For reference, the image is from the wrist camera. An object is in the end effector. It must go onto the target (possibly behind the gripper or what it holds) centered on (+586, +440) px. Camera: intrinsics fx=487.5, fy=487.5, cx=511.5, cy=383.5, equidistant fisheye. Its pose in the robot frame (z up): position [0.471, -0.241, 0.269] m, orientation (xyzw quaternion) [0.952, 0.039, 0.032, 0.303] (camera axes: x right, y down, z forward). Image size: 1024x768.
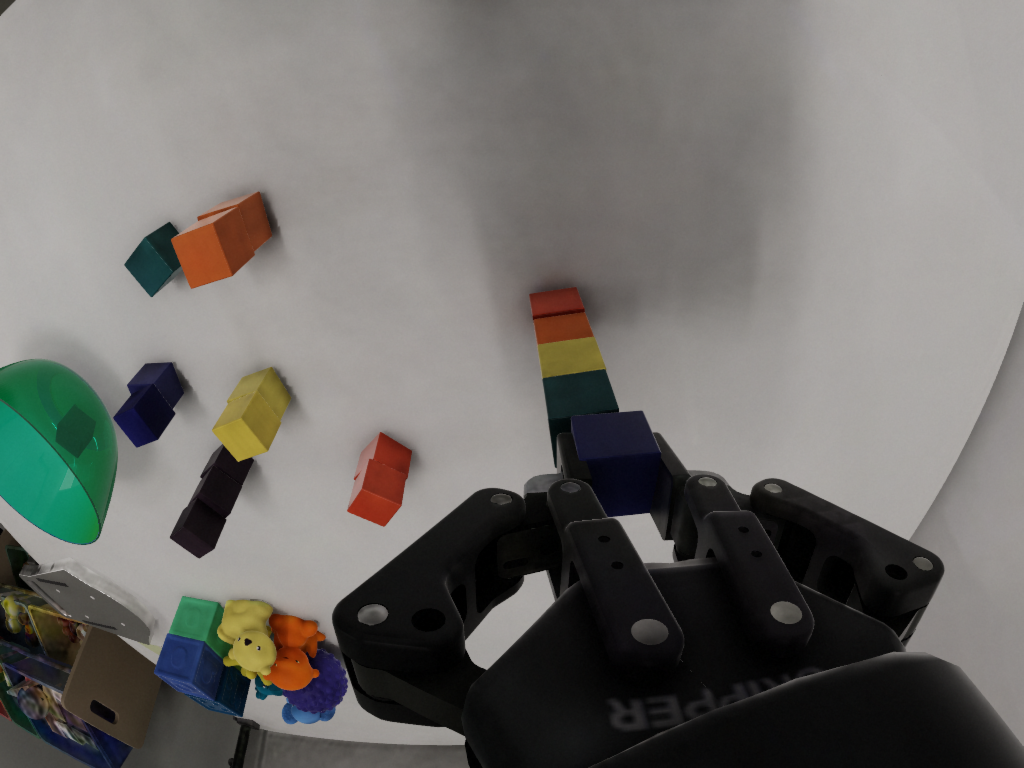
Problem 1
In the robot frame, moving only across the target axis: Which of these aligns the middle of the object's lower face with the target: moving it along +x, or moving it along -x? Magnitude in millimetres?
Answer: -x, 6.4 mm
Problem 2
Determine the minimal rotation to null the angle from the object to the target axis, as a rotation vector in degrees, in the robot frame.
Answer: [7, 3, 0]
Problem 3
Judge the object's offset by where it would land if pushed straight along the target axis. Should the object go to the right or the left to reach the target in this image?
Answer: The left
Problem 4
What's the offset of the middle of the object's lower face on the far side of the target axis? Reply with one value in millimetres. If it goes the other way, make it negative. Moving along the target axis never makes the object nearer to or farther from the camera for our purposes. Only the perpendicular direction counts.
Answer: -0.3
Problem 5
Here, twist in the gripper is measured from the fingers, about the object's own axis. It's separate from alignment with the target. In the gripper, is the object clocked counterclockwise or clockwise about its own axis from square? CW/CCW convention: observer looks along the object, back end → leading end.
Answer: Counterclockwise
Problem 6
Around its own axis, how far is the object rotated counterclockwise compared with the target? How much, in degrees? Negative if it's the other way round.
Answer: -4.1
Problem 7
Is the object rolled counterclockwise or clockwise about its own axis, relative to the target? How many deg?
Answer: Clockwise, 4.1°
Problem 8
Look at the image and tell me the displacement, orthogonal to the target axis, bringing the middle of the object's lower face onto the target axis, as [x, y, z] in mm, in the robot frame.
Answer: [-6.4, -3.0, 0.0]
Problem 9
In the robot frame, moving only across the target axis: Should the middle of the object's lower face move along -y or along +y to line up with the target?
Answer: -y
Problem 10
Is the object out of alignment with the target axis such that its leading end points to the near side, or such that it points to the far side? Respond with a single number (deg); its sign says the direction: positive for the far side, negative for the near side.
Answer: +7.6
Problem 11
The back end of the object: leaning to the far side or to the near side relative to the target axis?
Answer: Near side
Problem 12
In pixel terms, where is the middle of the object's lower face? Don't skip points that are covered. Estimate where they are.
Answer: (606, 442)
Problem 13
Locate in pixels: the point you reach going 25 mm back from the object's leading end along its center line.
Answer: (619, 487)
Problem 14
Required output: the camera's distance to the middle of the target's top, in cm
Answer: 17.9 cm
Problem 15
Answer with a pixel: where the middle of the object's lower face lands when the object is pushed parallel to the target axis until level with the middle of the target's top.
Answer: (604, 434)
